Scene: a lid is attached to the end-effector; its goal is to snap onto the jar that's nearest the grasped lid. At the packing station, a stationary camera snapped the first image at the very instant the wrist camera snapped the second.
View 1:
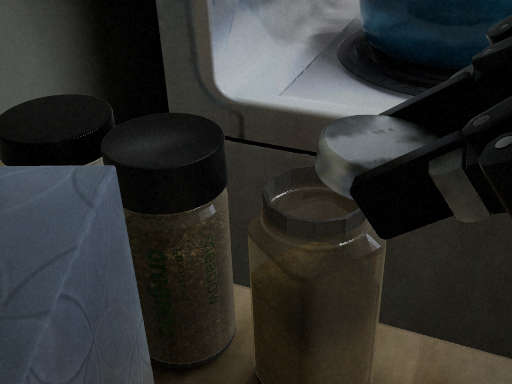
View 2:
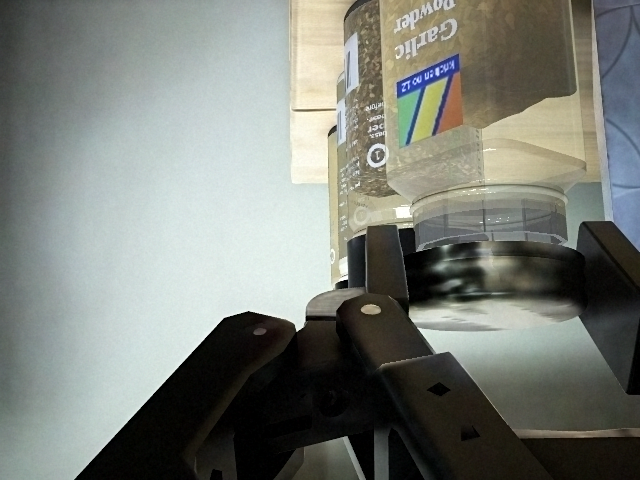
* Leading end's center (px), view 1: (378, 171)
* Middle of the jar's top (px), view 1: (316, 191)
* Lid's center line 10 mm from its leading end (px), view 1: (383, 145)
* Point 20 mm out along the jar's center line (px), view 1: (318, 140)
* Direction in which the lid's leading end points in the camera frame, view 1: [-0.06, 0.83, 0.55]
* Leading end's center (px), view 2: (484, 266)
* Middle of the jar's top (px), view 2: (489, 246)
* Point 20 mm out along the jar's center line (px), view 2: (494, 324)
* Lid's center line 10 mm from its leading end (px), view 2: (487, 309)
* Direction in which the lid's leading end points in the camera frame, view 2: [0.00, -0.96, 0.28]
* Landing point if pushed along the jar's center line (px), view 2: (482, 230)
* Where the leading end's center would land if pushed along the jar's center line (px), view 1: (376, 191)

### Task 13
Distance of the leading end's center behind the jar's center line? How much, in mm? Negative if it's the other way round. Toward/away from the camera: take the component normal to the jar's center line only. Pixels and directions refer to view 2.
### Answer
-20.9

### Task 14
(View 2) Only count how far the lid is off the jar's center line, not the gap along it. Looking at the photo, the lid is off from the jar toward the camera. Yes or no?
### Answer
Yes

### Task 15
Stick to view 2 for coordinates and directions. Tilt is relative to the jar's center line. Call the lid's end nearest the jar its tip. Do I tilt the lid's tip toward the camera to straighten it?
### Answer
Yes.

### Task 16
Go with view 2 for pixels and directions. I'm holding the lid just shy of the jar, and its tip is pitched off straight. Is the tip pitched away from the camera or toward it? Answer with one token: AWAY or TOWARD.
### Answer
AWAY

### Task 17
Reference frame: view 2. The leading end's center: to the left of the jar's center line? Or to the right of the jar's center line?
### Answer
Left

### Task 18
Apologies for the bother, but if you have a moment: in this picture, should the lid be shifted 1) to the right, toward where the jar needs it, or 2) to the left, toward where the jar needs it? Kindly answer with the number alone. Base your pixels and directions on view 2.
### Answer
1

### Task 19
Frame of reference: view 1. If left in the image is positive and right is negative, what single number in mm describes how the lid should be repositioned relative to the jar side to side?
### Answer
+20.9 mm

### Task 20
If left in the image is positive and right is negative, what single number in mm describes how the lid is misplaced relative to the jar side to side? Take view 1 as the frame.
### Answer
-20.9 mm
